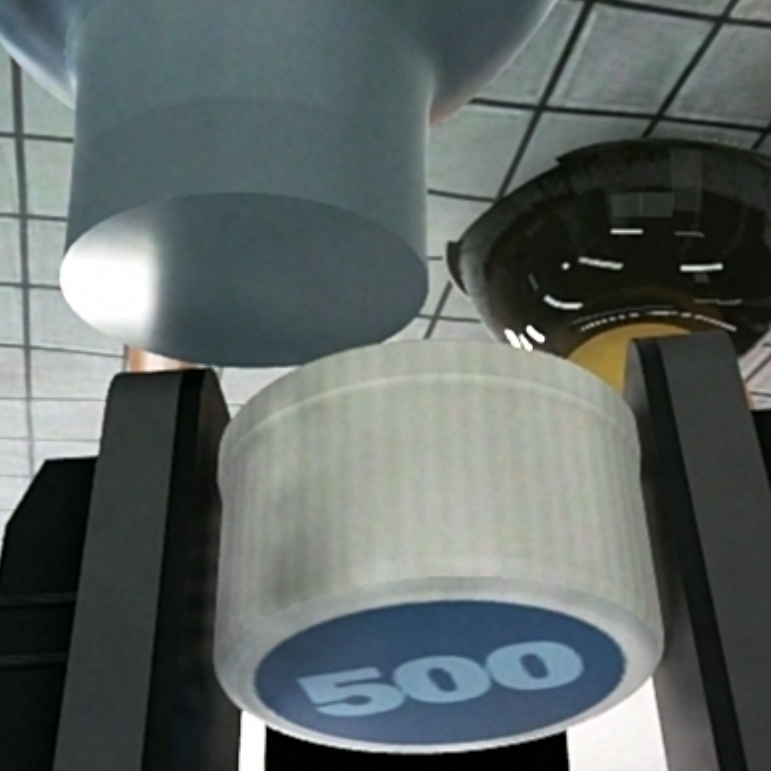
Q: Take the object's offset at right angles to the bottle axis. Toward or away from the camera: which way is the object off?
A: Away from the camera
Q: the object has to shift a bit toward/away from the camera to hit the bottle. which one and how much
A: toward, 12.4 mm
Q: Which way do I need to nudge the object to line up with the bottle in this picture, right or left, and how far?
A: Left, 13.1 mm
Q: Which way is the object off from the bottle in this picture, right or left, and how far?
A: Right, 13.1 mm
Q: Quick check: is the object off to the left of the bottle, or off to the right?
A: It's off to the right.
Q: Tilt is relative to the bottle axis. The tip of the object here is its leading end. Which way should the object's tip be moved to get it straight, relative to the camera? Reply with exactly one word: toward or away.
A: toward
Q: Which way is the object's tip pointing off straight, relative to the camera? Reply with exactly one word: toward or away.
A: away
